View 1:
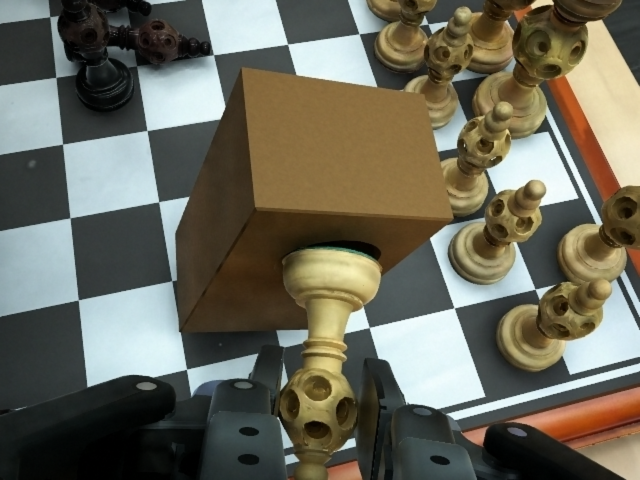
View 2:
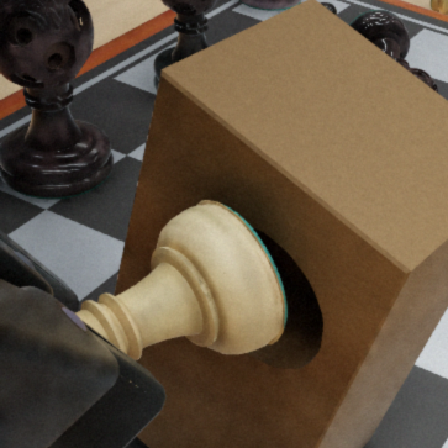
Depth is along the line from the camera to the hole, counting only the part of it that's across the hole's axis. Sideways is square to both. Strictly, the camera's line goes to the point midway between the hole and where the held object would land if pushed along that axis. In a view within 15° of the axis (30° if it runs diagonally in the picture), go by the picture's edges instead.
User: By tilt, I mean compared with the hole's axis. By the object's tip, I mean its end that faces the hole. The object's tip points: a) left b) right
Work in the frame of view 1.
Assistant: b
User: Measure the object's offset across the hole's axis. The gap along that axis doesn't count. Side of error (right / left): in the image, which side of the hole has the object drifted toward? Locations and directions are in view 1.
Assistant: Right
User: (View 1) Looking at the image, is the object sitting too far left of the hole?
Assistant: No
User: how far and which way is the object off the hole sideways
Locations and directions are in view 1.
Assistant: 1.3 mm right
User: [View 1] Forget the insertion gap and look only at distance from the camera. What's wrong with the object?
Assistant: Too close to the camera.
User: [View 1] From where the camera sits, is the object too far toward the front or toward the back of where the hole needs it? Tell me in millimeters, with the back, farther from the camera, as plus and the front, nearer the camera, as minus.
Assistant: -8.7 mm
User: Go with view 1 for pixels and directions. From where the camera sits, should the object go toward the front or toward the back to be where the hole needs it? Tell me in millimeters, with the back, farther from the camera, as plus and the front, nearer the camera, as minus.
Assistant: +8.7 mm
